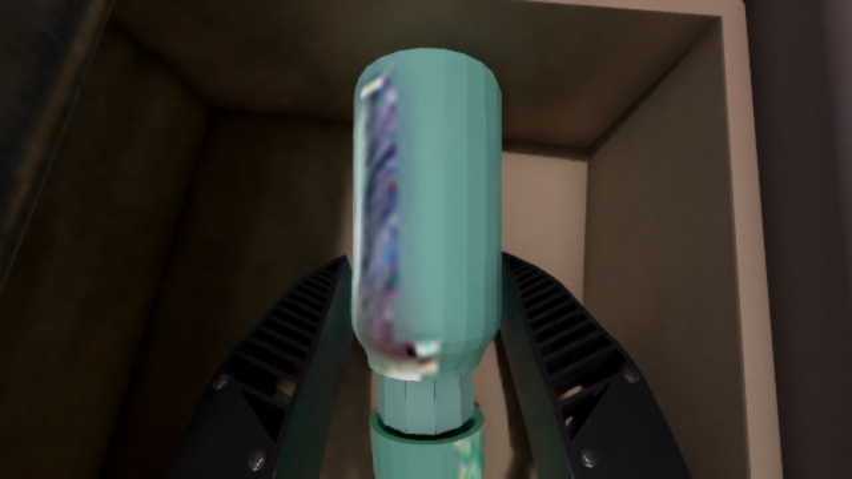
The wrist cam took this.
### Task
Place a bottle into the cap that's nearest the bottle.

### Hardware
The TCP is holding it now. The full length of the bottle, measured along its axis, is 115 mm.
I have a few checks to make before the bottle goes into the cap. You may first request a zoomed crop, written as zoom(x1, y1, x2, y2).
zoom(200, 69, 610, 479)
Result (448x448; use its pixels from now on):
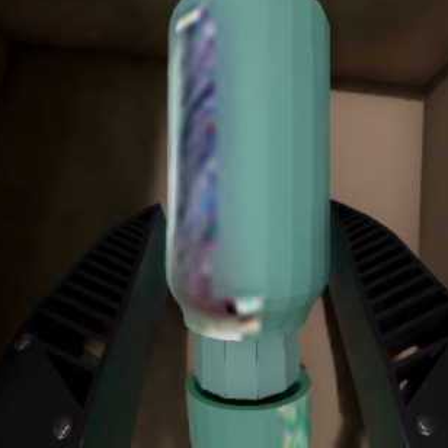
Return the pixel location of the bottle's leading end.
(247, 367)
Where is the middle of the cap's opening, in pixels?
(247, 377)
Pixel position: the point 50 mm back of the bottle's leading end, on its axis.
(243, 214)
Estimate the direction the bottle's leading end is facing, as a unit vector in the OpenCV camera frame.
[0.02, 1.00, -0.05]
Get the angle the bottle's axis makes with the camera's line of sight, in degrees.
63°
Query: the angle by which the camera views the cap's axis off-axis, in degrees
68°
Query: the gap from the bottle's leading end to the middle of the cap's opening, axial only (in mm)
3 mm
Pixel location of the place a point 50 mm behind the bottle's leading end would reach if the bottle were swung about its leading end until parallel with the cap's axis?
(245, 214)
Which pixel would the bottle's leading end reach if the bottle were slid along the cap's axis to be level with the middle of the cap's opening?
(247, 377)
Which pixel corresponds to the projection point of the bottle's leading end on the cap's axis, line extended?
(247, 367)
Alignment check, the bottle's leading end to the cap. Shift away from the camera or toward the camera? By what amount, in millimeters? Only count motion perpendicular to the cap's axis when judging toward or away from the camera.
0 mm
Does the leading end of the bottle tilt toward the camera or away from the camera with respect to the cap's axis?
Away
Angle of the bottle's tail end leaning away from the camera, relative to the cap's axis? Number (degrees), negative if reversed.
-7
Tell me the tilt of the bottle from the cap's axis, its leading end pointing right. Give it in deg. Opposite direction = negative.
1
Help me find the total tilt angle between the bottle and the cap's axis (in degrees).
7°
